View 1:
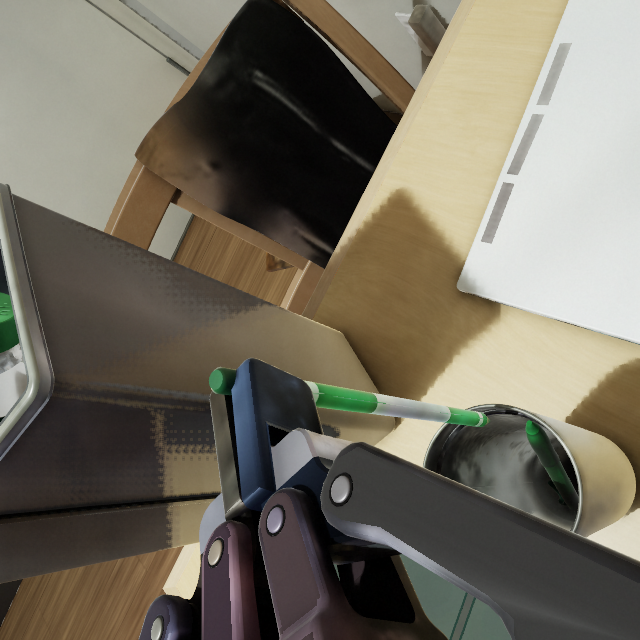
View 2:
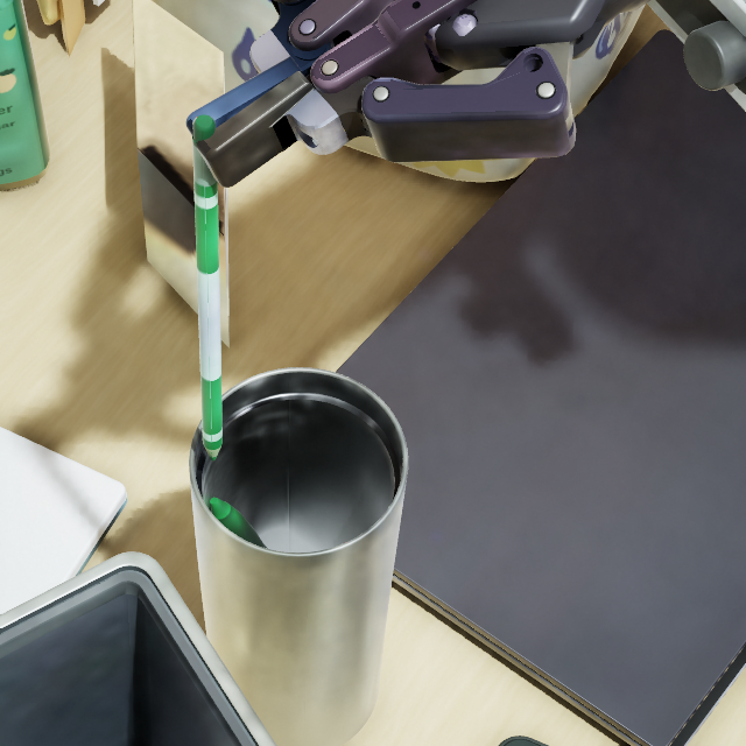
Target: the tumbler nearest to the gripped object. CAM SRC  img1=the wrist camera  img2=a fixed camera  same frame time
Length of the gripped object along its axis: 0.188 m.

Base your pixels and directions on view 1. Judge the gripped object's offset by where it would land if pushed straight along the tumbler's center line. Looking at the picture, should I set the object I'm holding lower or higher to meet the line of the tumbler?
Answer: lower
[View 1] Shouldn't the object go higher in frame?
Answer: No
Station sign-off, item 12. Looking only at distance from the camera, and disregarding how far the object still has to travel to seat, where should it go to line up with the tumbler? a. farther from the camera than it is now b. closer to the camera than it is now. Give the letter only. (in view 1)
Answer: b
